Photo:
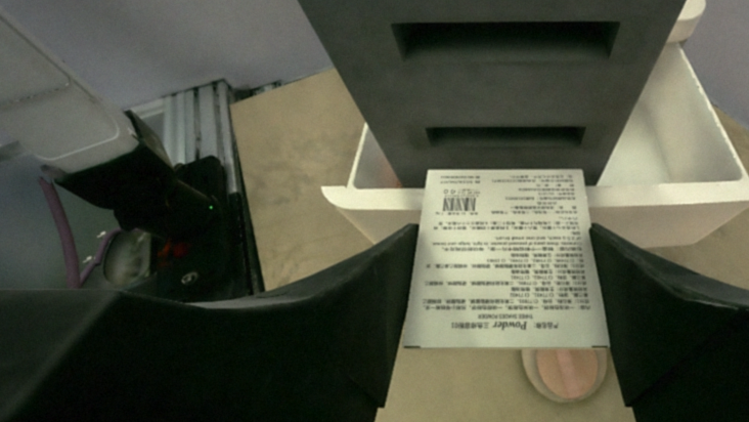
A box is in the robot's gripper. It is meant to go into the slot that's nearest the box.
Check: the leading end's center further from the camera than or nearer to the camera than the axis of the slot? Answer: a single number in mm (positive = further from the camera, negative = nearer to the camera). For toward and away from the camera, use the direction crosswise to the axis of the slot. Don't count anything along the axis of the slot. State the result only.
15
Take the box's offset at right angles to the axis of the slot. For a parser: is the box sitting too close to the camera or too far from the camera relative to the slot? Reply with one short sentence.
It is too far from the camera.
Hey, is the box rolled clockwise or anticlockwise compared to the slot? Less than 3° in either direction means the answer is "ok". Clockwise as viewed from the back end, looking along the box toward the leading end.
ok
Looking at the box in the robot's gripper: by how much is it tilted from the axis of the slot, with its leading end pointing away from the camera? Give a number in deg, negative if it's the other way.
-1
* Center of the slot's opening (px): [505, 137]
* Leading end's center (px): [504, 176]
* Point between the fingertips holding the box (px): [505, 217]
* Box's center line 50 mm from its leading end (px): [505, 276]
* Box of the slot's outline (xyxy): [424, 126, 586, 147]
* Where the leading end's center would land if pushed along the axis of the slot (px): [504, 154]
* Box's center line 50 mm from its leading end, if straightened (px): [505, 275]
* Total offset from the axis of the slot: 15 mm
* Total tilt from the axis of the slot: 1°
